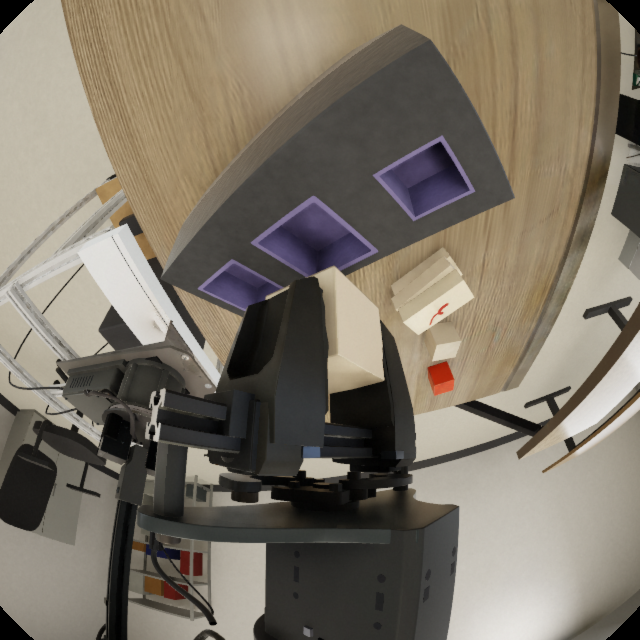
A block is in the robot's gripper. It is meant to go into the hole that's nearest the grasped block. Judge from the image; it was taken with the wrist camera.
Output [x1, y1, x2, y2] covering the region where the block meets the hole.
[210, 120, 470, 380]
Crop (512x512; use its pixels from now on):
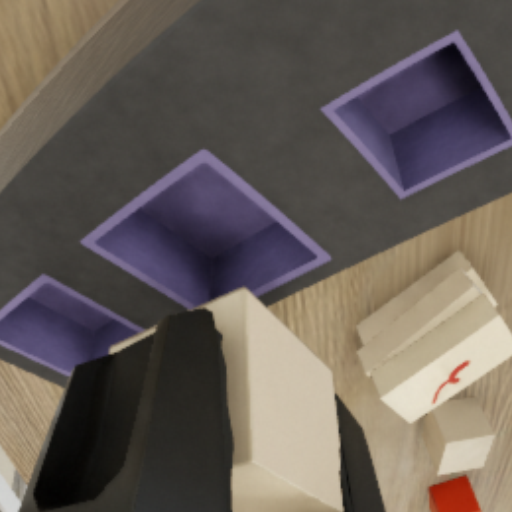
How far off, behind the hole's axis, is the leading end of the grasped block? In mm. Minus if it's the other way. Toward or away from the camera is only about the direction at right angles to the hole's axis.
-0.4
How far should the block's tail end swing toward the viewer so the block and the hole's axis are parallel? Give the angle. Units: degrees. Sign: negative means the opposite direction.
-1.7
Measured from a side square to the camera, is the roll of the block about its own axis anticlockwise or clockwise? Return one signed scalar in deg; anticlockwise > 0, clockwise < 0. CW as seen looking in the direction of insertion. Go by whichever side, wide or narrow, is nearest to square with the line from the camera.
34.6
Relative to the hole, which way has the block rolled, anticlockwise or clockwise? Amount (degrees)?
Clockwise, 8.0 deg
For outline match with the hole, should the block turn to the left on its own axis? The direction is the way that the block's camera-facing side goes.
Yes
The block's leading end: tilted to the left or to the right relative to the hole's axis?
Left
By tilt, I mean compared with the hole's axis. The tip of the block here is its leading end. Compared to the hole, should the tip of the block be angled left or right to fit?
Right.
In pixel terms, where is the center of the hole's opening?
[206, 248]
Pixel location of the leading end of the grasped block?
[224, 355]
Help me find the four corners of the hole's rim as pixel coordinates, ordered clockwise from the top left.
[93, 242], [203, 160], [319, 257], [208, 314]
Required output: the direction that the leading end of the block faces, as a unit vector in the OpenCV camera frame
[-0.01, -0.87, 0.49]
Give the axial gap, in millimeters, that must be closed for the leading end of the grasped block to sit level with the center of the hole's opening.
25.9 mm
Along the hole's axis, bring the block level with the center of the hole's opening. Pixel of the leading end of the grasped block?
[228, 248]
